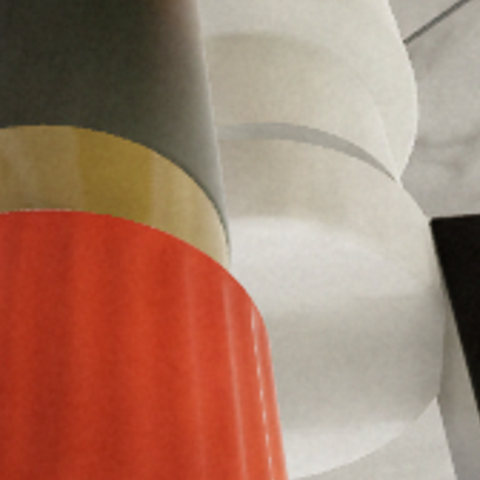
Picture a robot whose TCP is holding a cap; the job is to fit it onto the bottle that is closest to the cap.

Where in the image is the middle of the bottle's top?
[248, 255]

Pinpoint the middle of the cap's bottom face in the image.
[245, 283]

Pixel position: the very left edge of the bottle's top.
[83, 283]

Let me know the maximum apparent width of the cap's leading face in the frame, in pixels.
387

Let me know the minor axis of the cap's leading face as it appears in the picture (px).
268

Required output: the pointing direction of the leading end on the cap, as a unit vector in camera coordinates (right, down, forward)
[-0.05, -0.71, 0.70]

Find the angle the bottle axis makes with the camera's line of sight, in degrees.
44

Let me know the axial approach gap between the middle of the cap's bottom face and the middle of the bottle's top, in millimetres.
3

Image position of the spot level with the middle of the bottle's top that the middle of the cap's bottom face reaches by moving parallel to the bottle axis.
[242, 266]

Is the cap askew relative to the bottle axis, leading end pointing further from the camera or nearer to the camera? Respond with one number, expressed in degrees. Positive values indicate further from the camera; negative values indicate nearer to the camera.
-1

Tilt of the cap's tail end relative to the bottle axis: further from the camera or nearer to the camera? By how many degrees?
1° further

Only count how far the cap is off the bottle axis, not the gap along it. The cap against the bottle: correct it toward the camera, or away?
toward the camera

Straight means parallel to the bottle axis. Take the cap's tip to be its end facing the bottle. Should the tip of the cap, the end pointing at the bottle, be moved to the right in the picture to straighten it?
No
